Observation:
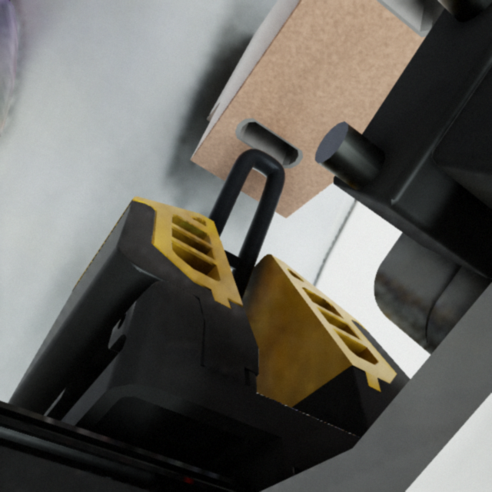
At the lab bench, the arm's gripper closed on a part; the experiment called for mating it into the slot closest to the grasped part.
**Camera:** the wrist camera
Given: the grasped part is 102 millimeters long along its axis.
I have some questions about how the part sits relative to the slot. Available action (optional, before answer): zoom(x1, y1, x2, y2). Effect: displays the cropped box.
zoom(180, 30, 390, 240)
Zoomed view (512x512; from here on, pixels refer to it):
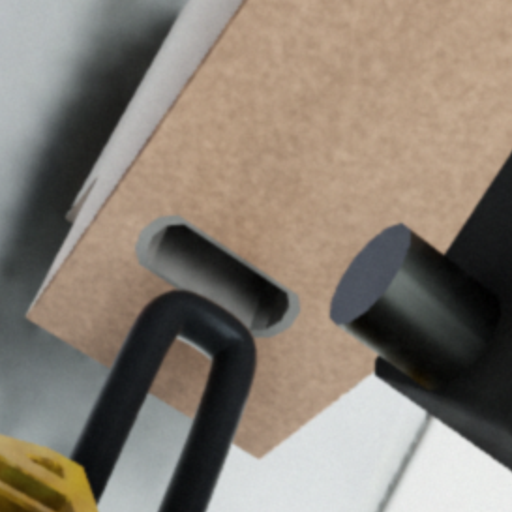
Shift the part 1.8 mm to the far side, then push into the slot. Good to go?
Not yet. That move goes the wrong way. Tilt the part's back end 13 degrees to the near side, pivoting on its leading end. Move the part 1.8 mm to the near side. Then guide it straight in.
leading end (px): [212, 307]
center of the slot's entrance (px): [217, 279]
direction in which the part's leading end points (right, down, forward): [0.36, -0.88, 0.32]
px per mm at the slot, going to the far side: 4.9
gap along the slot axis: 3.8 mm
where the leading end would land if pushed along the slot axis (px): [219, 289]
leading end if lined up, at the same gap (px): [210, 297]
